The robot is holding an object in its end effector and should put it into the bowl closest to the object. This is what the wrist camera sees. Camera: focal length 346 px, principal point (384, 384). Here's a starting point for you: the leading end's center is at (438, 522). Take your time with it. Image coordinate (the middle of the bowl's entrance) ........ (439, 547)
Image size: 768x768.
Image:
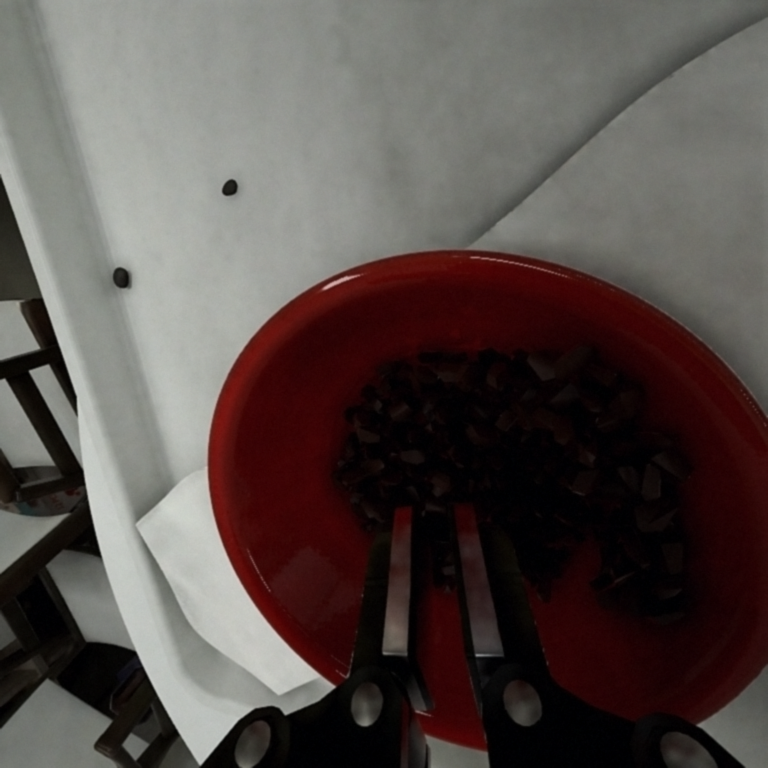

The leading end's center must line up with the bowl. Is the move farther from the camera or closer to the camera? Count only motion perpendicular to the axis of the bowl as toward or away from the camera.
farther

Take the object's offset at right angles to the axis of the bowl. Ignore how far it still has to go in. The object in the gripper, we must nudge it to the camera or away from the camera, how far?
Away from the camera, 10.2 mm.
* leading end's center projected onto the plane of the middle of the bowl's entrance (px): (440, 517)
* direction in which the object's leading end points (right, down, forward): [0.15, -0.30, 0.94]
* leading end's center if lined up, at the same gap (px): (438, 553)

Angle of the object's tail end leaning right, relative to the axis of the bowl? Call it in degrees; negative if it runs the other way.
10

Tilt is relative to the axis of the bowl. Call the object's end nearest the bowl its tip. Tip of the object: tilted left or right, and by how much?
Left by 10°
